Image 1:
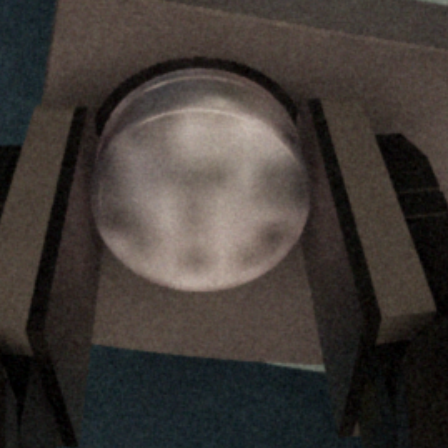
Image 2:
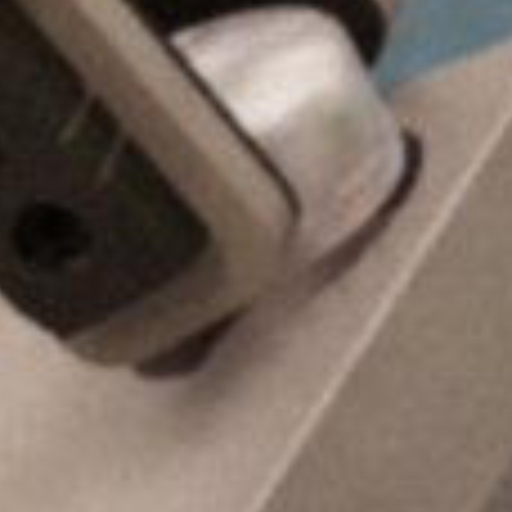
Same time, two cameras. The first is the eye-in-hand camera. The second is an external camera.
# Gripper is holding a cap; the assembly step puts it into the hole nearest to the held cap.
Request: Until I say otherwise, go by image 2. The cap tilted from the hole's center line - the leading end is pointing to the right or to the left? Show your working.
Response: Leading end at (249, 215)
10 mm back along its center line: (200, 113)
If it were straight, that would be at (175, 123)
The difference has a component of 26.1 px to the right
At about 12.34 px/mm, that's 26.1 / 12.34 = 2.1 mm
Its back end leans asin(2.1 / 10) = 12° that way, so its leading end points to the left
Answer: left
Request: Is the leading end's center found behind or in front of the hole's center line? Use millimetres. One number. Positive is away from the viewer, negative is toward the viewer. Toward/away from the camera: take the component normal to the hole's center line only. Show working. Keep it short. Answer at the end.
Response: Image 2: leading end at (249, 215), hole at (273, 252)
Image 1: leading end at (199, 164), hole at (197, 149)
Let g be the gap along the axis, d the offset away from image 2's camera, and s the offset to the right in image 2
s ≈ 0.3 mm
In image 2 it looks 3.7 mm out along the axis: 0.95 g + 0.32 d = 3.7
In image 1 it looks 0.2 mm across the axis (right is positive): -0.85 d - 0.53 s = 0.2
Solving: g = 4.0 mm, d = -0.4 mm
Answer: -0.4
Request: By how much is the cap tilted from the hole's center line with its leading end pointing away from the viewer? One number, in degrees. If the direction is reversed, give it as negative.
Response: 7
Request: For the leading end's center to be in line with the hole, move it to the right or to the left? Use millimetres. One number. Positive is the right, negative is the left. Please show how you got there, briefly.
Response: Leading end at (249, 215), hole at (273, 252)
Gap along the axis ≈ 4.0 mm
Pushed straight in, it lands at (278, 251)
Its miss has a component of 4.2 px to the right
Scale that way ≈ 12.15 px/mm
Offset = 4.2 / 12.15 = 0.3 mm
Answer: -0.3
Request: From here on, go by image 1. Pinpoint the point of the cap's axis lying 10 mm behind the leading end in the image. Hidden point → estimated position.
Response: (200, 197)
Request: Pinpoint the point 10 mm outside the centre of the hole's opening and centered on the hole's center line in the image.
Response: (200, 195)
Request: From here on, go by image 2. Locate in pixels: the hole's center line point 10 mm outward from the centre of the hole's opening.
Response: (201, 162)
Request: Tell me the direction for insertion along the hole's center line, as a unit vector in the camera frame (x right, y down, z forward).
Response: [0.62, 0.73, 0.29]
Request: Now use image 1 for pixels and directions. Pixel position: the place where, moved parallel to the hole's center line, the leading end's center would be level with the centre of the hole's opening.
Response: (199, 146)
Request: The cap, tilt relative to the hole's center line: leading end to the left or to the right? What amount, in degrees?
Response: right, 1 deg
